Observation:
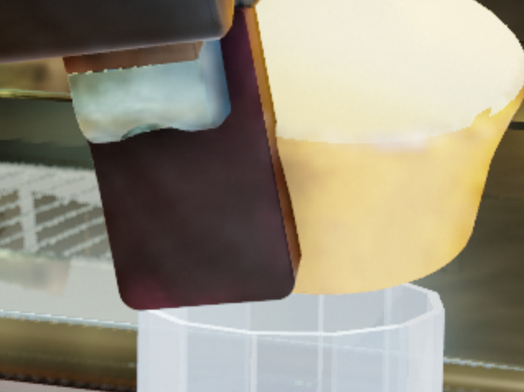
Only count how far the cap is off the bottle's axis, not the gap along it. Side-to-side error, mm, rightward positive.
1 mm
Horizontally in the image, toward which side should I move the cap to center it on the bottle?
The left.
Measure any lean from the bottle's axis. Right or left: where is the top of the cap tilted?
right
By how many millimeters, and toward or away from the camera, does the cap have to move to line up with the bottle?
8 mm away from the camera.
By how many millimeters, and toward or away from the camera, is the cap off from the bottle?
8 mm toward the camera.
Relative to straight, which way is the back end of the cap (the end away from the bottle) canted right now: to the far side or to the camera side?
Camera side
